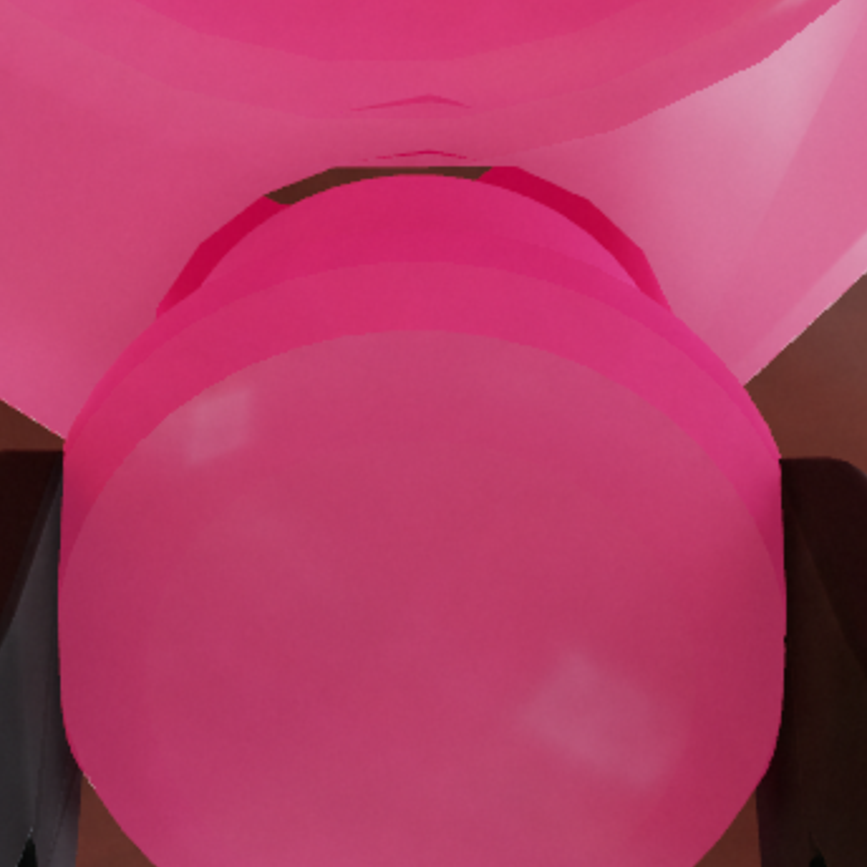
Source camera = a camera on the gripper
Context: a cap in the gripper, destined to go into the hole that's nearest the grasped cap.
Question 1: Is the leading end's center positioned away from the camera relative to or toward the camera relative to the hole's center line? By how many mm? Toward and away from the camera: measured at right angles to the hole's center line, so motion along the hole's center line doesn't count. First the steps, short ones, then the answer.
Leading end at (418, 409), hole at (410, 373)
Gap along the axis ≈ 5.0 mm
Pushed straight in, it lands at (408, 341)
Its miss has a component of 31.5 px toward the camera
Scale that way ≈ 18.09 px/mm
Offset = 31.5 / 18.09 = 1.7 mm
So: toward, 1.7 mm

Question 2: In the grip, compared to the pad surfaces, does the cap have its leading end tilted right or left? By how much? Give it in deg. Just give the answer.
0°

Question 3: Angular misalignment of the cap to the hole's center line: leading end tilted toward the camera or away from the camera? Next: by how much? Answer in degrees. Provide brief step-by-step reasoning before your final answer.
If it were straight, the cap would be seen about 37° from end-on
It's seen about 27° from end-on
Its back end leans 37 - 27 = 10° toward the camera, so its leading end points away from the camera
So: away, 10°

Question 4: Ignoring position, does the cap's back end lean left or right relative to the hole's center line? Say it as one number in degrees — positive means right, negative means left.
-4

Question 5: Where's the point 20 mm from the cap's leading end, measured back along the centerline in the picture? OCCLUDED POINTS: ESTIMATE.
(419, 661)
